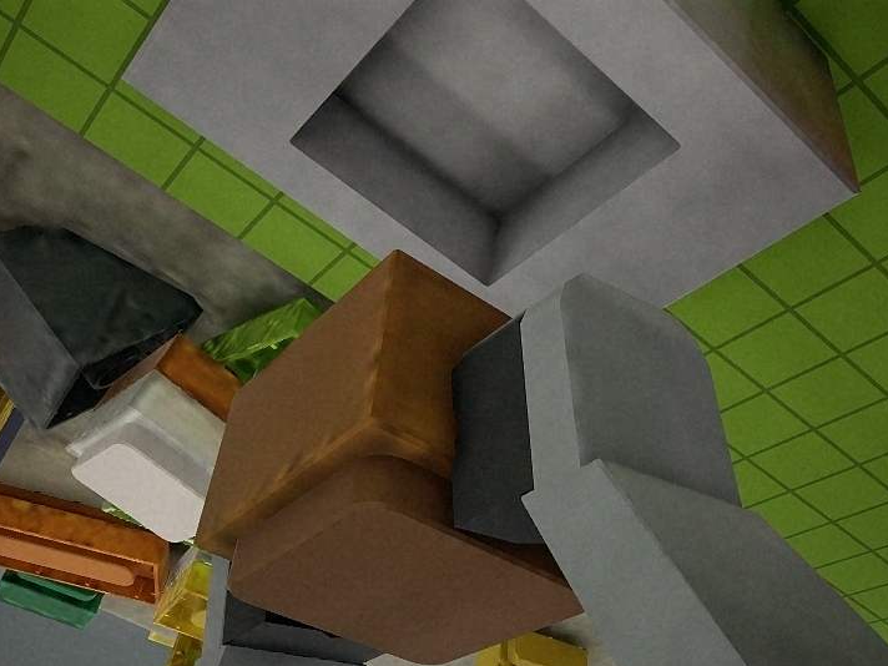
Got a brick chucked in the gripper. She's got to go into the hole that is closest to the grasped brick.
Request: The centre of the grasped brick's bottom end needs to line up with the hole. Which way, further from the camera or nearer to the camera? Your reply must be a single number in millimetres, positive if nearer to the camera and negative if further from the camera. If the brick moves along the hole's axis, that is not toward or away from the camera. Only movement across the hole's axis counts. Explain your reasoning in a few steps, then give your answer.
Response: Leading end at (428, 392), hole at (477, 144)
Gap along the axis ≈ 29.0 mm
Pushed straight in, it lands at (462, 221)
Its miss has a component of 78.8 px further from the camera
Scale that way ≈ 6.39 px/mm
Offset = 78.8 / 6.39 = 12.3 mm
Final answer: 12.3
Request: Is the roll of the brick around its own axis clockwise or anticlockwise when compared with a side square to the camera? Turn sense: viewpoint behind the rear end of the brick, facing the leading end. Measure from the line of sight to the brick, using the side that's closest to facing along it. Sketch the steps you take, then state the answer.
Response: Across its leading end, its midline runs from (305, 327) to (535, 449)
Square to the camera, that would run from (284, 376) to (572, 408)
So it's rolled about 34° clockwise
Final answer: clockwise
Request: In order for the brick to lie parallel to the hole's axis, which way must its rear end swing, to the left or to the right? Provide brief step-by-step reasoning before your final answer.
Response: Leading end at (428, 392)
20 mm back along its center line: (409, 561)
If it were straight, that would be at (396, 555)
The difference has a component of 14.7 px to the right
At about 10.49 px/mm, that's 14.7 / 10.49 = 1.4 mm
Its rear end leans asin(1.4 / 20) = 4° that way, so its leading end points to the left
Final answer: left
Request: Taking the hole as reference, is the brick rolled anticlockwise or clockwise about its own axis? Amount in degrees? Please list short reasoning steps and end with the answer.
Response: Across its leading end, its midline runs from (305, 327) to (535, 449)
Matched to the hole, that would run from (307, 325) to (533, 450)
So it's rolled about 1° anticlockwise
Final answer: anticlockwise, 1 degree
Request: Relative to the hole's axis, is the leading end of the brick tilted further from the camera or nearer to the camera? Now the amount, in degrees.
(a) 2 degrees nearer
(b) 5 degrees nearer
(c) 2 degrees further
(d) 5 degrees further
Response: a
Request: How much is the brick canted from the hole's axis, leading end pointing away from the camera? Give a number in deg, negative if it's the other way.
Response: -2
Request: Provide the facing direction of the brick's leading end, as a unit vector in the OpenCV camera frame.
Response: [0.09, -0.78, 0.62]
